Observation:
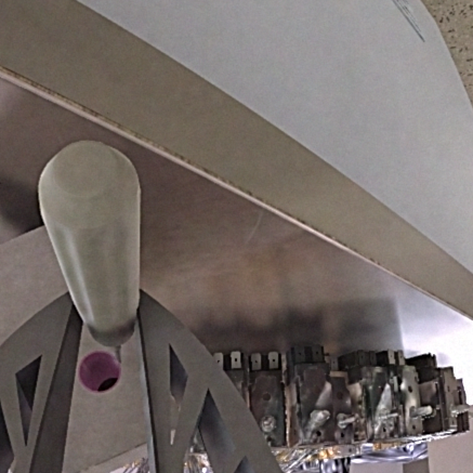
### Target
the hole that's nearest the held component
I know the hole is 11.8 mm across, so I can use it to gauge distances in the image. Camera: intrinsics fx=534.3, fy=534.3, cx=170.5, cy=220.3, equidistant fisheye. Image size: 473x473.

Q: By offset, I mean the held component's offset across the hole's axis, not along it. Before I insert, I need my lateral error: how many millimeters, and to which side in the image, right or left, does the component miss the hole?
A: 6 mm, right

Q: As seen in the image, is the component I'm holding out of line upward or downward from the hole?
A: upward

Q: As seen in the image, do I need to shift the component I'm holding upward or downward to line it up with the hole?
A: downward

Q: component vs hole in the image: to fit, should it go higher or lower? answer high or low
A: low

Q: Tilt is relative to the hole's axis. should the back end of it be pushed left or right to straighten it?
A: left

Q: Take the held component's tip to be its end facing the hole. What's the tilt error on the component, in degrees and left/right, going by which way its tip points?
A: 3° left
